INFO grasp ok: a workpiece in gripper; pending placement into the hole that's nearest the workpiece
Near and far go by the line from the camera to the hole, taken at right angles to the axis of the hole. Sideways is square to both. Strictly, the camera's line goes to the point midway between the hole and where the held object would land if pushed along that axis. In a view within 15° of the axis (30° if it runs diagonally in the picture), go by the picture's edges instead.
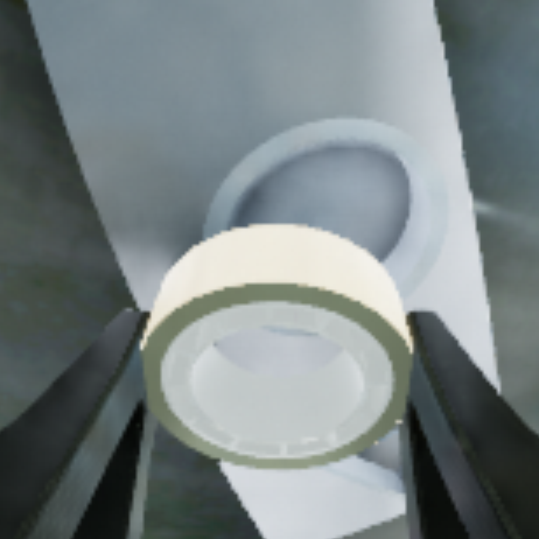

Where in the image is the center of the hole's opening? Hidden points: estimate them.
[332, 237]
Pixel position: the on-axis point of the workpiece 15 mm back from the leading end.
[277, 380]
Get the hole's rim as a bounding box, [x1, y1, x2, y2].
[225, 139, 431, 321]
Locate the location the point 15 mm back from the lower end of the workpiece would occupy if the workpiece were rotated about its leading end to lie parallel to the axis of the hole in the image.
[300, 378]
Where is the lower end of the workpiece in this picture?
[278, 325]
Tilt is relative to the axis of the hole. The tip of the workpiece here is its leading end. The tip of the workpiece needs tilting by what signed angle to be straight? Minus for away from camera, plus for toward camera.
+5.1°
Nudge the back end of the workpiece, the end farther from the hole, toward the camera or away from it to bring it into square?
Away from it
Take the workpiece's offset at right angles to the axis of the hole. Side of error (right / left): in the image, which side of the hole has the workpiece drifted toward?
Left
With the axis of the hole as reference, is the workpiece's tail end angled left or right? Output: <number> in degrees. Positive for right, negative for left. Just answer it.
-12.4
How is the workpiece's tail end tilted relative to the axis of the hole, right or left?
Left
